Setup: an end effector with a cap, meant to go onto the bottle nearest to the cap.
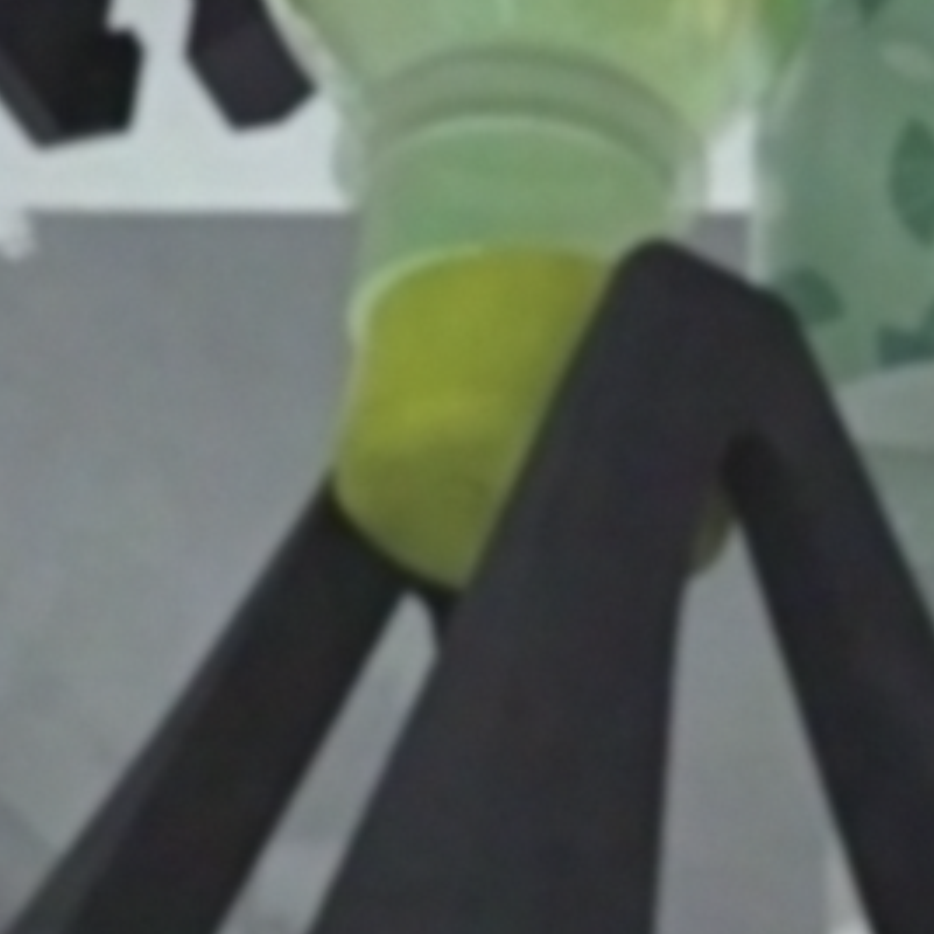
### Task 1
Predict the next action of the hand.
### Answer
Swing the cap's rear end 5° to the right and 3° away from the viewer, pivoting on its leading end. Move the cap 4.2 mm to the left and 5.6 mm away from the viewer. Then push it straight on.
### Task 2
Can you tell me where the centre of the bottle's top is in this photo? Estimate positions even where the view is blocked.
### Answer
(505, 336)
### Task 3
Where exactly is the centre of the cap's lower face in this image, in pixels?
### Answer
(556, 368)
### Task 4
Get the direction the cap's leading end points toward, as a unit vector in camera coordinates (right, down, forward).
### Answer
[0.14, -0.74, 0.66]
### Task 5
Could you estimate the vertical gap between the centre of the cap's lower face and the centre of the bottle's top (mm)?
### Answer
5.8 mm
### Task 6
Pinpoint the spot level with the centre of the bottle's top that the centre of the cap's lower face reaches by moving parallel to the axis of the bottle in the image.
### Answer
(561, 304)
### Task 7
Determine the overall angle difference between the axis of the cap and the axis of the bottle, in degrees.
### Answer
6°
